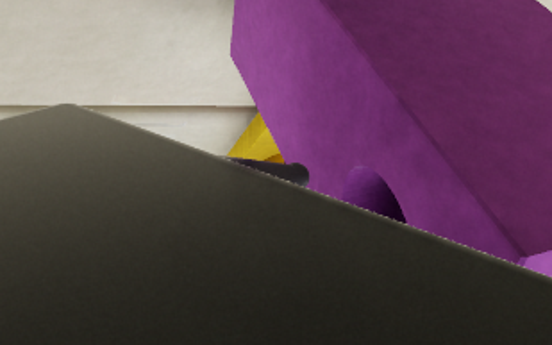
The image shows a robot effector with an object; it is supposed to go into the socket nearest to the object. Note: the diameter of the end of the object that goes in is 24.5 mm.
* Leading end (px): [307, 174]
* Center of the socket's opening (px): [374, 235]
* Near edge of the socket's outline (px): [409, 231]
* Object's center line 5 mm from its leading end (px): [287, 178]
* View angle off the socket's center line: 64°
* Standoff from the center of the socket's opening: 11 mm
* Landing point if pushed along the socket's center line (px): [354, 164]
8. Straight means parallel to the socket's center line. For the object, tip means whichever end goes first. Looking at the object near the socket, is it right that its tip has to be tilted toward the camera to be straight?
Yes
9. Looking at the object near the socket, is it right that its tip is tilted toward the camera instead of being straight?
No
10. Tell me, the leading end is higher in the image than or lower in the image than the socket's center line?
Higher
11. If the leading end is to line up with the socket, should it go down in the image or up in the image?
Down
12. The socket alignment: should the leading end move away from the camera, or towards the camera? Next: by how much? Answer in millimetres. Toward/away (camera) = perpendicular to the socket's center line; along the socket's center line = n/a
Towards, 1 mm
